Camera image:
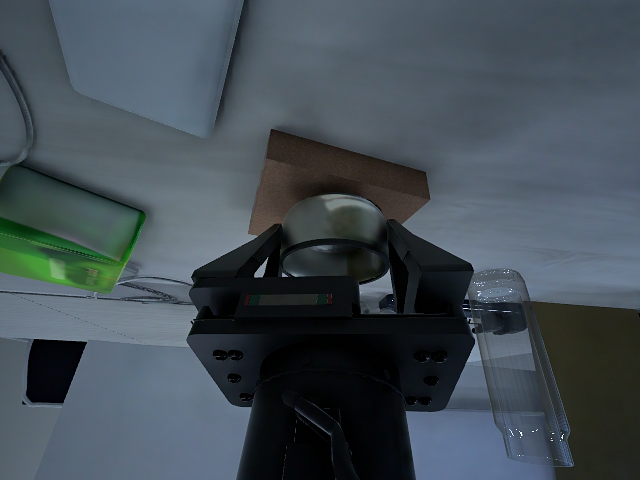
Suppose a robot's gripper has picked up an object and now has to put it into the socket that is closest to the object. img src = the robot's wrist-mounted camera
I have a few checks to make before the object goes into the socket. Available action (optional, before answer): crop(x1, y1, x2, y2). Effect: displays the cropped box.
crop(200, 100, 440, 340)
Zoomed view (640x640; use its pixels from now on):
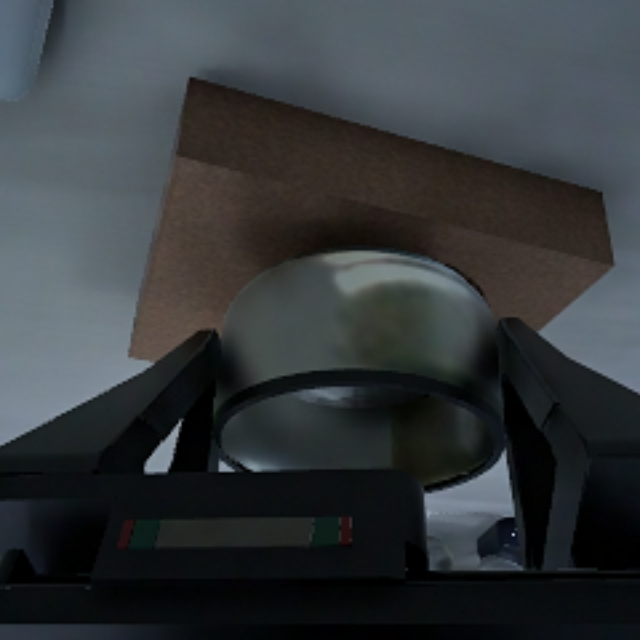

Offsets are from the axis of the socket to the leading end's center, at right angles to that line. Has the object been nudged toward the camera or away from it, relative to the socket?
Toward it

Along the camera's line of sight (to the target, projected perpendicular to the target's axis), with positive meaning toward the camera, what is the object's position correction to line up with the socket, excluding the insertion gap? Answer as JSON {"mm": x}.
{"mm": -26.3}

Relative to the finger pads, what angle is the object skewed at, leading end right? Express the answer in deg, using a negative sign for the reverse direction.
1

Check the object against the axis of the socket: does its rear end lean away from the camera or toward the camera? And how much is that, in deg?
toward, 1 deg

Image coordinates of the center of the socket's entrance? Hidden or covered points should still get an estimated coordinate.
(369, 320)

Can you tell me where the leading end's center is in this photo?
(358, 317)

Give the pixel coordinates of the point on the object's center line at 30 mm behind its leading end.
(357, 419)

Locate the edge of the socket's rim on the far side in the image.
(368, 375)

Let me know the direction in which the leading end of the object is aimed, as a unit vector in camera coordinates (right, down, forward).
[0.04, -0.88, 0.48]

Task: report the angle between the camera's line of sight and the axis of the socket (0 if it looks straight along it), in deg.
58 deg

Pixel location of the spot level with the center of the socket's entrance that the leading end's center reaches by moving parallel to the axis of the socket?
(359, 270)
